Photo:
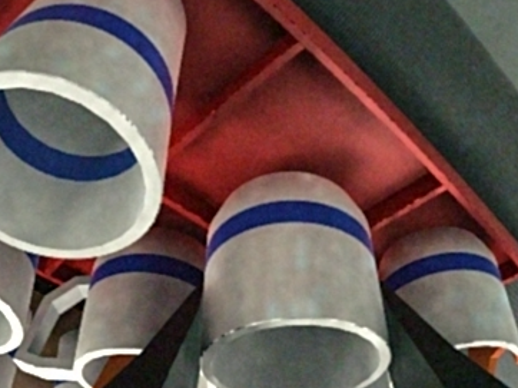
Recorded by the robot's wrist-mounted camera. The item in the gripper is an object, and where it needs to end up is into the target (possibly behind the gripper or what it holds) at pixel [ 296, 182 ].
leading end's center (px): (287, 221)
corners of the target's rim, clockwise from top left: (143, 183), (305, 46), (444, 185), (291, 273)
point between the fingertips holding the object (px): (291, 288)
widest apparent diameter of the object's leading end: 137 px
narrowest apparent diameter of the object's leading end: 92 px
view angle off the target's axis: 44 degrees
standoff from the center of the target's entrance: 4.9 mm
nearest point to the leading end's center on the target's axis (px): (296, 193)
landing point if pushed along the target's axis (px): (287, 211)
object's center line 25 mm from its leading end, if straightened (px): (290, 278)

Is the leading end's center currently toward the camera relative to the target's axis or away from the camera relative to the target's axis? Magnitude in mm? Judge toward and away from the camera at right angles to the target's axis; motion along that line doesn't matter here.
14.2 mm away

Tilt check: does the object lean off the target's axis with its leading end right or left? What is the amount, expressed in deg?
1 degree left

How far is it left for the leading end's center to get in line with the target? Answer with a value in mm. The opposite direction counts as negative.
-3.4

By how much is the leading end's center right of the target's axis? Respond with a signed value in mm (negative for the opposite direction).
-3.4
